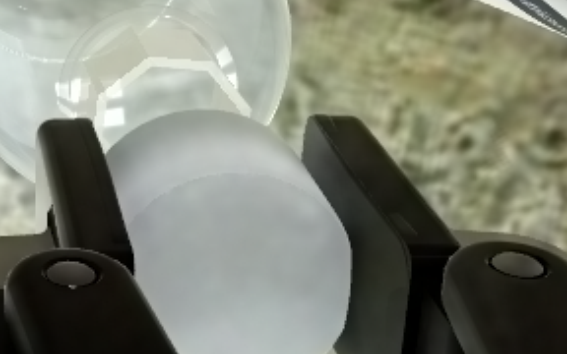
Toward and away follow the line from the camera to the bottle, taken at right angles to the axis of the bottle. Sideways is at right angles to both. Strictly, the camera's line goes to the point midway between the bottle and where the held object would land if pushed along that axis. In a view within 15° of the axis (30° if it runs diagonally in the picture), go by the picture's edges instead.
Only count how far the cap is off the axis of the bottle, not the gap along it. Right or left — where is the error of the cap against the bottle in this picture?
Left
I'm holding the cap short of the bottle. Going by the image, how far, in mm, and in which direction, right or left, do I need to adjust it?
2 mm, right
